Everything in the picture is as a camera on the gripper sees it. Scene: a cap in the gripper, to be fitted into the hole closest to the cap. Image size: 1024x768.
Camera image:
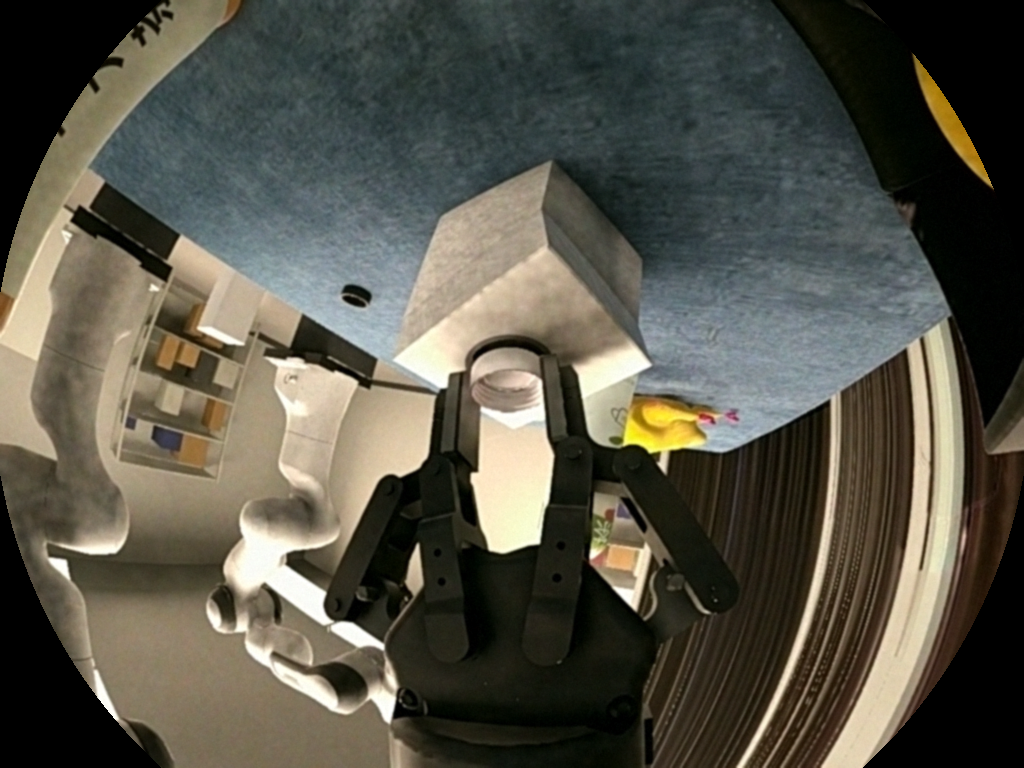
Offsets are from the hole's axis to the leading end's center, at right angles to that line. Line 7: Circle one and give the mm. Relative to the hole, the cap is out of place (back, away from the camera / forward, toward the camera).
Back, away from the camera, 1.5 mm
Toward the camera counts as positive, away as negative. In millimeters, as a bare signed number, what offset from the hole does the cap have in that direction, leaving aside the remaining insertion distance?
-1.5
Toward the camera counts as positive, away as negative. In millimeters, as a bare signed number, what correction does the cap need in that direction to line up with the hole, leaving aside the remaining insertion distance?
1.5
